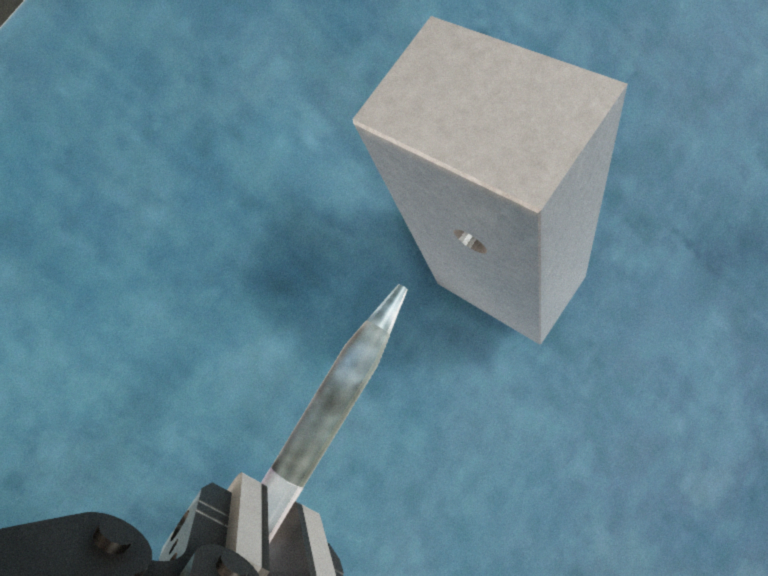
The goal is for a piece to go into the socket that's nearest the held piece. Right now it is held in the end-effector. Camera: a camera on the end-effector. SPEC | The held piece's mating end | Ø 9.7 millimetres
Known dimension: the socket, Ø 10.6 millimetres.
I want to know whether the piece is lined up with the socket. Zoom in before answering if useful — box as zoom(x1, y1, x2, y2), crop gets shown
zoom(260, 70, 570, 380)
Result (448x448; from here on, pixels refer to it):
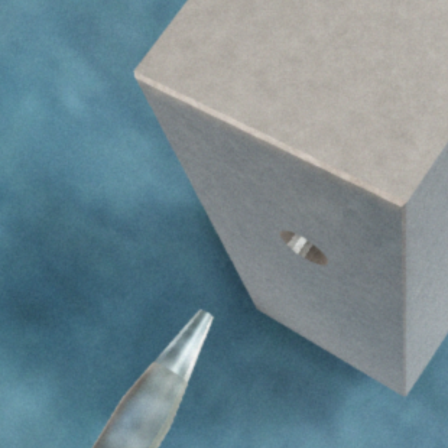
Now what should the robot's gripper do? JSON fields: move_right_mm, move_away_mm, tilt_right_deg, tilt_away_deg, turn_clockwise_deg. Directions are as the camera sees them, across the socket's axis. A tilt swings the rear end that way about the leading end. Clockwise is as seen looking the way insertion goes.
{"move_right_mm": 7.6, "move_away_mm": 3.0, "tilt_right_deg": -4, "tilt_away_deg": 4, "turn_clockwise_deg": 0}
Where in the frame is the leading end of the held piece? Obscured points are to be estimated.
(206, 313)
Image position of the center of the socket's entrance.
(303, 248)
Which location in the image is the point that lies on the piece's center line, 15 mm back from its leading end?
(162, 385)
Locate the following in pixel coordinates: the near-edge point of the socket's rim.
(309, 241)
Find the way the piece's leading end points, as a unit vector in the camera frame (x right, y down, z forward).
[0.51, -0.84, 0.19]
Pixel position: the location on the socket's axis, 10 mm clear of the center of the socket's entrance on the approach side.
(273, 291)
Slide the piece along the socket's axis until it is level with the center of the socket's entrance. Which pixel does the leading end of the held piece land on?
(272, 220)
